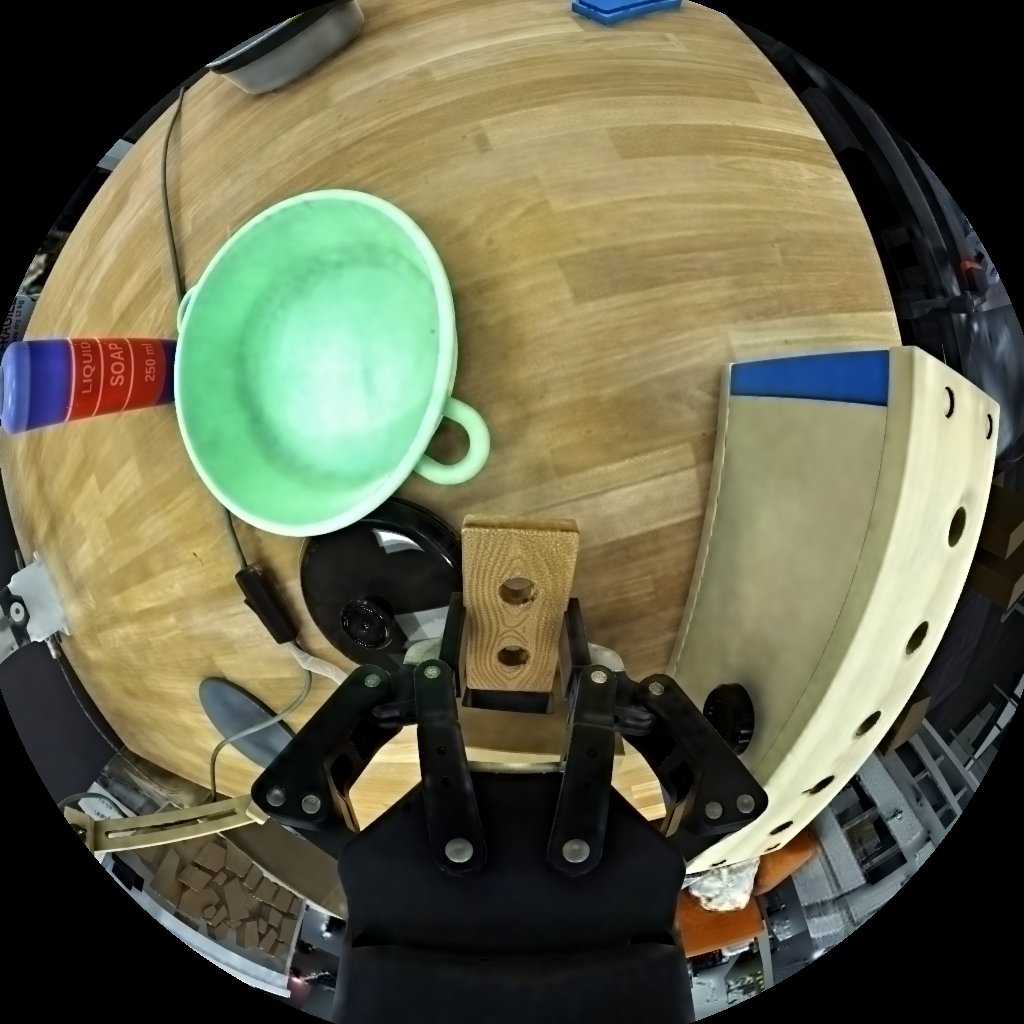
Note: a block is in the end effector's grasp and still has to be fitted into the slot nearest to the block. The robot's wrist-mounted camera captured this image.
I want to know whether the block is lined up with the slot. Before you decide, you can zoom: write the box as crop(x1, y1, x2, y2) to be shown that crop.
crop(290, 370, 710, 790)
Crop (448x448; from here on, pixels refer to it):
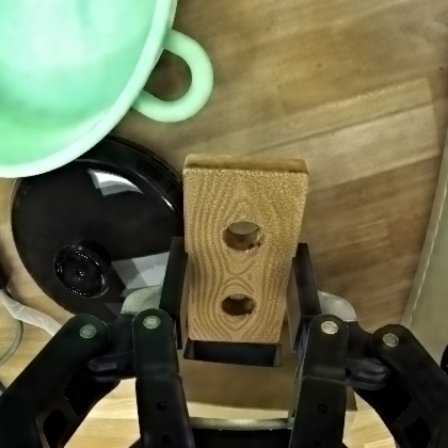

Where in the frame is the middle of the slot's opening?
(233, 352)

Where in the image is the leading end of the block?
(233, 334)

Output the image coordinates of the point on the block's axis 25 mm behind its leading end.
(236, 298)

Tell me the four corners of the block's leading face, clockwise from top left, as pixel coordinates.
(190, 323), (276, 326), (278, 343), (189, 340)

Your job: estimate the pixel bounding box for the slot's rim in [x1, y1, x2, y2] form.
[188, 337, 276, 365]

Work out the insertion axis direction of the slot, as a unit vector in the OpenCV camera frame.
[-0.05, 0.95, 0.29]

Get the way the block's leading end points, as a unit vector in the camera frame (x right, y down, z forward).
[-0.05, 0.89, 0.45]

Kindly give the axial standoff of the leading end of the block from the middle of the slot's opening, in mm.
30.4

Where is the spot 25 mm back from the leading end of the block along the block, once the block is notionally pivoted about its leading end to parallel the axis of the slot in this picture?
(236, 291)

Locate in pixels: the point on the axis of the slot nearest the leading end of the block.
(236, 310)

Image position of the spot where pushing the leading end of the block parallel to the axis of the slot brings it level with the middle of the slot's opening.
(231, 375)

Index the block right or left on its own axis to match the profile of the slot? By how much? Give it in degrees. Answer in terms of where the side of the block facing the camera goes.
5 degrees left

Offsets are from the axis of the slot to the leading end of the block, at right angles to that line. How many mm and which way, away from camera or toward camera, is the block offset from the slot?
17.5 mm toward the camera.

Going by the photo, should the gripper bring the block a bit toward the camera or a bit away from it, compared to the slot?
A bit away from the camera, 17.5 mm.

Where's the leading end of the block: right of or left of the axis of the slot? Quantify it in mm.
0.3 mm left

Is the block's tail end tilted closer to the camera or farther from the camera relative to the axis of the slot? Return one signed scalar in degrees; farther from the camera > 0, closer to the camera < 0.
-10

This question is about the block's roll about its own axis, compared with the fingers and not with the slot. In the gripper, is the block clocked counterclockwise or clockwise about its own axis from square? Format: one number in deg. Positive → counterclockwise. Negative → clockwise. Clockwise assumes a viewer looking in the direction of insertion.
0
